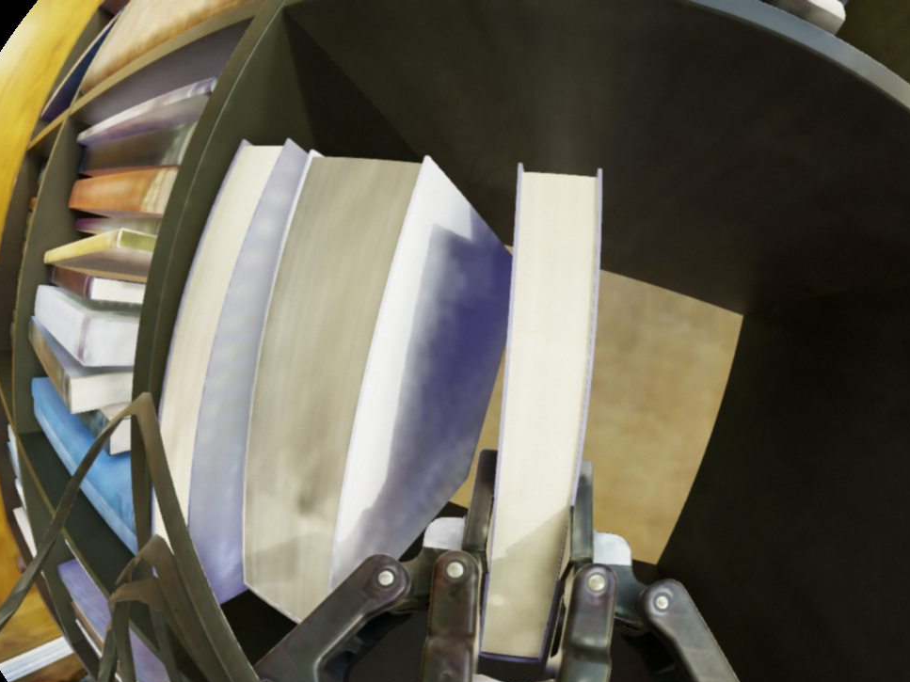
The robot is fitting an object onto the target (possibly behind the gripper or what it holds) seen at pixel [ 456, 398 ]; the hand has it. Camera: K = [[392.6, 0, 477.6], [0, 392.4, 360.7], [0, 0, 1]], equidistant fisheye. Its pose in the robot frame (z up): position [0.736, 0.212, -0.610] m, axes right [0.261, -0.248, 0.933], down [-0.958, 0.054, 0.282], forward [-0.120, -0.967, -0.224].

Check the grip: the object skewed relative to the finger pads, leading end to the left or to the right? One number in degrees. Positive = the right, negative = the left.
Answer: -88
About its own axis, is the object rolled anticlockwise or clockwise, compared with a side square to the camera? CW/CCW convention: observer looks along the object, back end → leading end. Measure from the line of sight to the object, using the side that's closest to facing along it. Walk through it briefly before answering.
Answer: Across its leading end, its midline runs from (509, 515) to (532, 237)
Square to the camera, that would run from (507, 525) to (533, 244)
So it's rolled about 10° anticlockwise
=> Anticlockwise
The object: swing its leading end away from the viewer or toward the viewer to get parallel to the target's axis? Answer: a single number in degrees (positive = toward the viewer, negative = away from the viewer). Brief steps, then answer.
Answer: If it were straight, the object would be seen about 84° from end-on
It's seen about 87° from end-on
Its back end leans 87 - 84 = 3° away from the viewer, so its leading end points toward the viewer
=> -3
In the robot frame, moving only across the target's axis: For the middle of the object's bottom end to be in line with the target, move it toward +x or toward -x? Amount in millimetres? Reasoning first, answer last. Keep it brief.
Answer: Move toward the bottom of the picture ≈ 19.6 mm, along [-0.98, 0.19, 0.00]
Move away from the viewer ≈ 5.5 mm, along [-0.19, -0.98, 0.00]
x: 19.6 × -0.98 + 5.5 × -0.19 = -20.3 mm
=> -x, 20.3 mm
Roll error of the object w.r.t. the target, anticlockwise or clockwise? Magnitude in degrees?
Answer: Anticlockwise, 3°
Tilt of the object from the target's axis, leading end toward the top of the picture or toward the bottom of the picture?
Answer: Down
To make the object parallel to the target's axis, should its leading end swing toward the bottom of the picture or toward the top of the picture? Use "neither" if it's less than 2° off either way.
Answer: Up
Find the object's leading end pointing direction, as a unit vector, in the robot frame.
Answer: [-0.19, 0.08, -0.98]
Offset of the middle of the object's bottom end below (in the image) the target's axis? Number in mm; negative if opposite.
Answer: -19.6
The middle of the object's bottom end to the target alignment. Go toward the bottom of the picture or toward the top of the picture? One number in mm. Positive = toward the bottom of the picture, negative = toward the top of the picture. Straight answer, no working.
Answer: 19.6
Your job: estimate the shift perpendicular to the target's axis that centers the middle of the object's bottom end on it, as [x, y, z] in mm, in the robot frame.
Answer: [-20.2, -1.6, 0.0]
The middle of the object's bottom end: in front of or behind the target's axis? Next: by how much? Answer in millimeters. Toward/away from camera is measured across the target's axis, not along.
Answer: Unclear from this view: somewhere between 7.0 mm in front and 4.0 mm behind. I'd look again from closer, or from another side.
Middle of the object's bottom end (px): (522, 385)
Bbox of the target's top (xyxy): [325, 152, 525, 639]
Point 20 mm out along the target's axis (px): (487, 409)
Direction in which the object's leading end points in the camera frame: [-0.98, -0.09, 0.16]
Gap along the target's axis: 36.3 mm
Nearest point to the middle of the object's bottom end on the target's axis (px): (513, 417)
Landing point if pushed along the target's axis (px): (464, 367)
